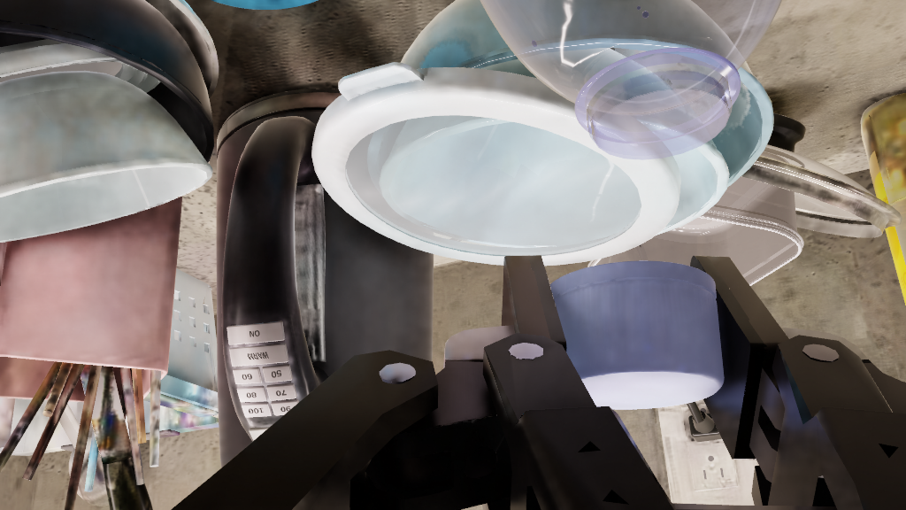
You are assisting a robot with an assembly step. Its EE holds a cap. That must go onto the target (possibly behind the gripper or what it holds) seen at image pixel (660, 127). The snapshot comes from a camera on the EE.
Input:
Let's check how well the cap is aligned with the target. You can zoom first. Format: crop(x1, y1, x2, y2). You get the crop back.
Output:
crop(480, 40, 900, 460)
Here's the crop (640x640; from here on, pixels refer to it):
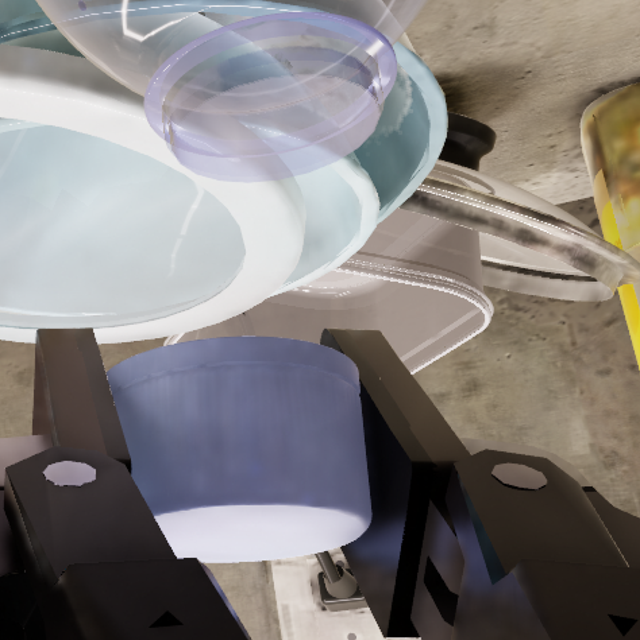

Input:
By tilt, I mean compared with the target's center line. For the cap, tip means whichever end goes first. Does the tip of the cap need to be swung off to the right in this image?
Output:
No.

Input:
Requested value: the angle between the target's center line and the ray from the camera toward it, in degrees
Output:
60.3°

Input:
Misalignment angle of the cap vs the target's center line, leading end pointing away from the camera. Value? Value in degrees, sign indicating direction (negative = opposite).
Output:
-0.2

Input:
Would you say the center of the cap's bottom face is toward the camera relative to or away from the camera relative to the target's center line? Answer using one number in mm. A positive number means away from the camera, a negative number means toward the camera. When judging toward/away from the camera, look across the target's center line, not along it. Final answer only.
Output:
+4.4

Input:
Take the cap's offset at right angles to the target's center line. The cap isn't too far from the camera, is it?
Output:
Yes, it is.

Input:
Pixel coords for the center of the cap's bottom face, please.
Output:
(225, 382)

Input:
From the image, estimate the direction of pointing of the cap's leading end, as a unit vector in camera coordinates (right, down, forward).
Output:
[0.00, -0.93, 0.38]

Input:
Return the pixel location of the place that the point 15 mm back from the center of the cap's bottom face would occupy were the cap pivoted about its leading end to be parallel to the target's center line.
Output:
(242, 505)

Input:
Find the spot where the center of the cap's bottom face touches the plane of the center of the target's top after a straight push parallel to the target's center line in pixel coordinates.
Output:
(195, 163)

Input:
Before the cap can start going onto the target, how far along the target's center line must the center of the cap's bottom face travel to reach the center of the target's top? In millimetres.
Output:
29.7 mm

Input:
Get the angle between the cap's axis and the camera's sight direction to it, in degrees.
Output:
70.6°

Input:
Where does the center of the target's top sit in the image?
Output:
(274, 132)
